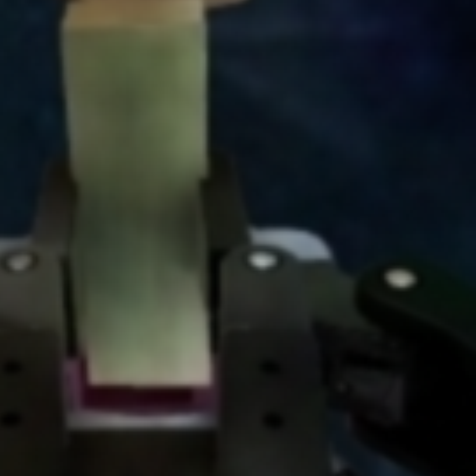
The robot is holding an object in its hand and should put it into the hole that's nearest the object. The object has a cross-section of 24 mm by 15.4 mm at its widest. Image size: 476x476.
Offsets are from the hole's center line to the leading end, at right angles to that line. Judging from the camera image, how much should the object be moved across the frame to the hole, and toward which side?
2.8 mm toward the left

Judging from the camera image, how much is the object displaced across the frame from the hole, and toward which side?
2.8 mm toward the right

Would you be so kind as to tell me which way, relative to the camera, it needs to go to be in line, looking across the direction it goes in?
Away from the camera

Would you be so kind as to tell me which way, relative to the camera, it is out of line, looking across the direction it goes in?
Toward the camera

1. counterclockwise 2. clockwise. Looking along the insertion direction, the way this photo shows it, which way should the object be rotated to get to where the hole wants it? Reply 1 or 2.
1
